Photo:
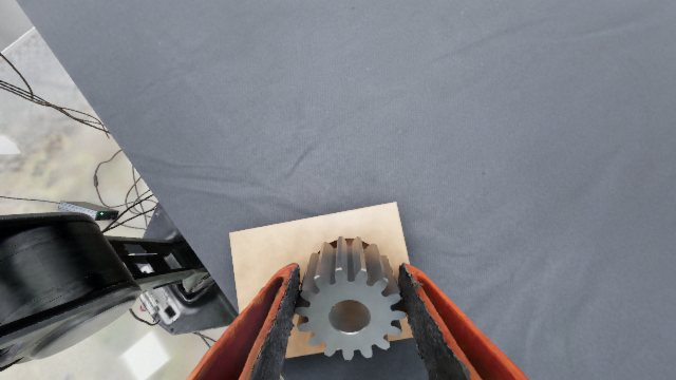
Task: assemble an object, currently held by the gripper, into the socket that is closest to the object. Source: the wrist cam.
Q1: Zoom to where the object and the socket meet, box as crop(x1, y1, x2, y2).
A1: crop(260, 170, 420, 330)
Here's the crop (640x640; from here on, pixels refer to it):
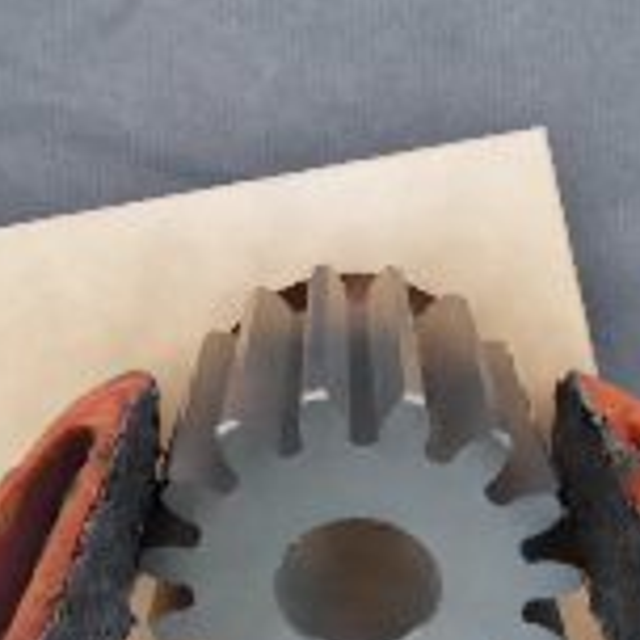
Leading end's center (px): (352, 415)
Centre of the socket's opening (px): (352, 434)
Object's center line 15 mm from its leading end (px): (355, 506)
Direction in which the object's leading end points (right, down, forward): [0.03, -0.24, 0.97]
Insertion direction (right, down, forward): [0.05, 0.10, 0.99]
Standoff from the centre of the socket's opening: 10.1 mm
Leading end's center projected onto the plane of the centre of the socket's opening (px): (352, 392)

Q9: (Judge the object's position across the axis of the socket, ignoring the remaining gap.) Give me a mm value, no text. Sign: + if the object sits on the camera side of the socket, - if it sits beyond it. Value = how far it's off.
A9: 5.6

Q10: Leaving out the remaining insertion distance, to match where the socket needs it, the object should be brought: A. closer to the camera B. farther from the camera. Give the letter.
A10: B

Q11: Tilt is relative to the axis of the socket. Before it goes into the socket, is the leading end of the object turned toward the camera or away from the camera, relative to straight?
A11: toward

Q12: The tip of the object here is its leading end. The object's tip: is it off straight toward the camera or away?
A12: Toward, by 19°.
